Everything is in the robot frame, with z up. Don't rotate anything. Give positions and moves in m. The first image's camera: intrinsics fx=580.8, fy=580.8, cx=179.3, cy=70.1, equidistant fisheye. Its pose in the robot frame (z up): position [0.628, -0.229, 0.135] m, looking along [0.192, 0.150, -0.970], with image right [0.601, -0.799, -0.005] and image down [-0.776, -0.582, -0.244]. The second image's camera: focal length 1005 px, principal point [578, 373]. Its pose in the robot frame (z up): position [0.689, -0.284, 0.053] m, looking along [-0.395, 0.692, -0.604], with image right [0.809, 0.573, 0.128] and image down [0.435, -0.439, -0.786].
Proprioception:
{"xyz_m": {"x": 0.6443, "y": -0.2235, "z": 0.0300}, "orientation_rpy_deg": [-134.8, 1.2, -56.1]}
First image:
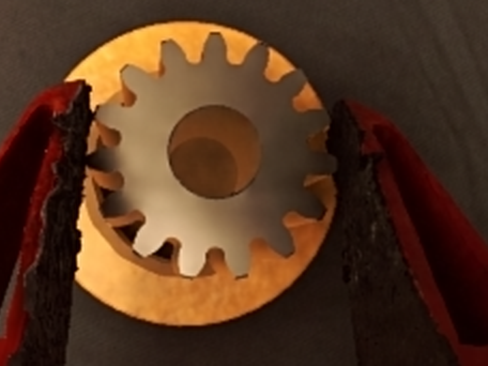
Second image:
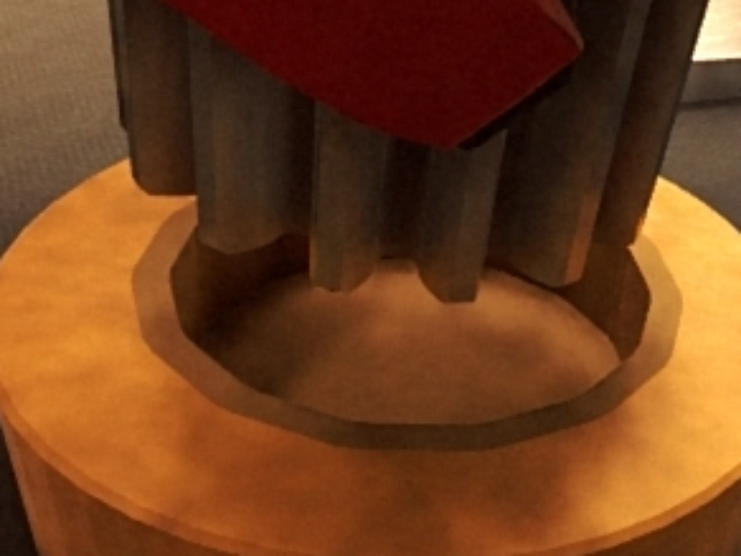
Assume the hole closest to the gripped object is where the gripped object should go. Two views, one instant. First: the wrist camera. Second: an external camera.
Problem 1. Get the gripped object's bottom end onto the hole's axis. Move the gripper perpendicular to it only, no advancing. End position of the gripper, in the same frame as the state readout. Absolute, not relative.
{"x": 0.6437, "y": -0.2201, "z": 0.0300}
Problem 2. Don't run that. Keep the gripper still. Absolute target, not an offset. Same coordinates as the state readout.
{"x": 0.6443, "y": -0.2235, "z": 0.0300}
